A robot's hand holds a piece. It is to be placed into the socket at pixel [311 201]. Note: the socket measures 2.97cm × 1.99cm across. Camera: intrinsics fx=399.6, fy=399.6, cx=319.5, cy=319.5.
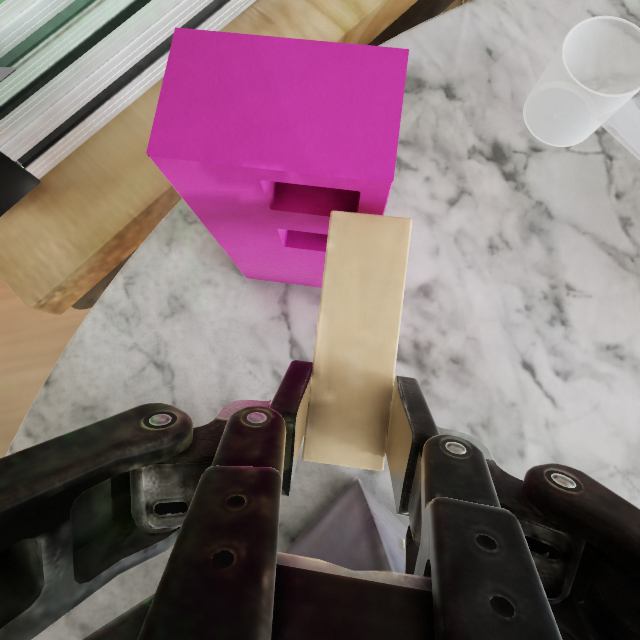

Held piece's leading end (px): [370, 220]
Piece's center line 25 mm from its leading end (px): [360, 299]
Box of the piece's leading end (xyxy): [330, 209, 413, 229]
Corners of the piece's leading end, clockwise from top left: [330, 209], [413, 217], [405, 229], [332, 222]
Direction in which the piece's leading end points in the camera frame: [0.12, -0.99, 0.01]
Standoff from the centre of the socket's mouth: 3.5 mm
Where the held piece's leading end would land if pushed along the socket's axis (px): [371, 209]
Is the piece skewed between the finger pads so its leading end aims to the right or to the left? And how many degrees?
1.1 deg left
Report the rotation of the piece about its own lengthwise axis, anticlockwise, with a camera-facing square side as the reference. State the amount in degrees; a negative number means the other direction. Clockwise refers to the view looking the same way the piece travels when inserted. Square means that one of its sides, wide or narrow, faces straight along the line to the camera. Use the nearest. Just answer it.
-1.8
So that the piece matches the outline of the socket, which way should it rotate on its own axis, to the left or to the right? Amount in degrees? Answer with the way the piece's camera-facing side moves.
0.4 deg right
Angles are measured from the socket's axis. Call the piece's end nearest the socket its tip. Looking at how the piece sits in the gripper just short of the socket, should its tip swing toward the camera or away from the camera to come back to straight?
Its tip should swing 8.7° away from the camera.
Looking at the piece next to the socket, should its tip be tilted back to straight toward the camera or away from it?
Its tip should be tilted back away from the camera.
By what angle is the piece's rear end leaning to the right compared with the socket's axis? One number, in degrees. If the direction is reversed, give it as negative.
1.3
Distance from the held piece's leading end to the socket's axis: 19.0 mm
